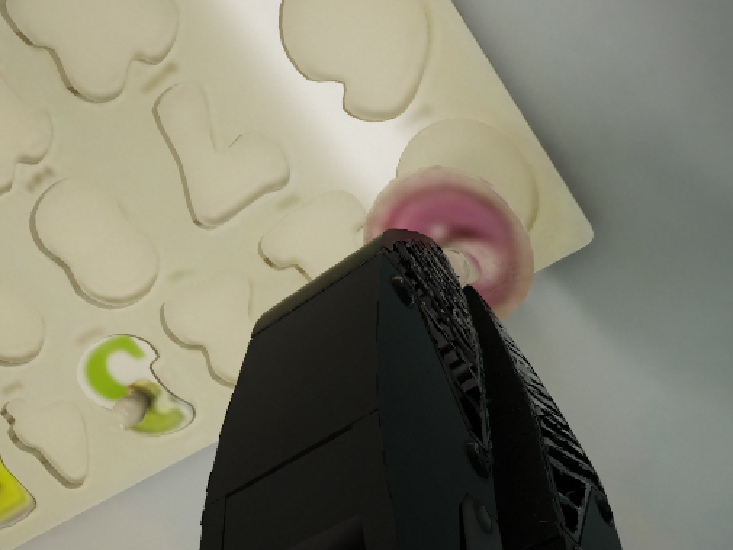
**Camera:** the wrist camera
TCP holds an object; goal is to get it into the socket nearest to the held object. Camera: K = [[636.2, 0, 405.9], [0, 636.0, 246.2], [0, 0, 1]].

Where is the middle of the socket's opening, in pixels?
(466, 193)

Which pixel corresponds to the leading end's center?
(450, 248)

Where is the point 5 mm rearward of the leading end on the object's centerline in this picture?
(449, 257)

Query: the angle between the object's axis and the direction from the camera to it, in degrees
27 degrees

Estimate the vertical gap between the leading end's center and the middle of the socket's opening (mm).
35.2 mm

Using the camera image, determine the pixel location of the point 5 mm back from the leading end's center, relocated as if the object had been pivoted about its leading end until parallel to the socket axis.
(448, 256)

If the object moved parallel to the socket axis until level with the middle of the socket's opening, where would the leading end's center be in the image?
(462, 204)

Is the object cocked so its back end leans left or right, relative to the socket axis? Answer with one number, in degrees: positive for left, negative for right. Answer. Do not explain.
-2

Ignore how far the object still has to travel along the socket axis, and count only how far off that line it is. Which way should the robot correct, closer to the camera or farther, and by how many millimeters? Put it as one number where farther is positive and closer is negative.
-3.7 mm

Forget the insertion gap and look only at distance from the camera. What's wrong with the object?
Too far from the camera.
